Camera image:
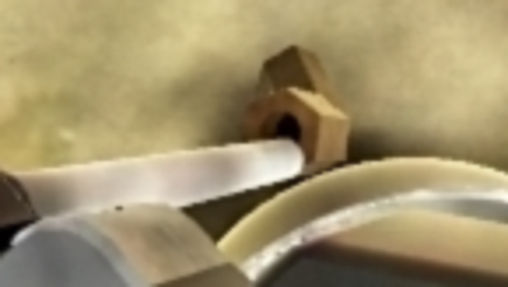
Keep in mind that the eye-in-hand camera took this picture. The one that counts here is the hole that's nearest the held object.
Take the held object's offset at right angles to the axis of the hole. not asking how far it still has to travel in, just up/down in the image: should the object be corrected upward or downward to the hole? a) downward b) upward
b

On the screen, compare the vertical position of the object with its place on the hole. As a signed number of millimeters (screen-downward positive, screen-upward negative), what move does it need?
-6 mm

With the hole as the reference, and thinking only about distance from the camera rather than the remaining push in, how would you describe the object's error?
Closer to the camera than the target

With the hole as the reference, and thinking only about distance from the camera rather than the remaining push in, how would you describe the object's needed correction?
Further from the camera

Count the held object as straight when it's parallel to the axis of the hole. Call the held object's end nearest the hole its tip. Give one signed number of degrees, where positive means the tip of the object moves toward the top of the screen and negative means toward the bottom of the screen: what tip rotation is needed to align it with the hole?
-3
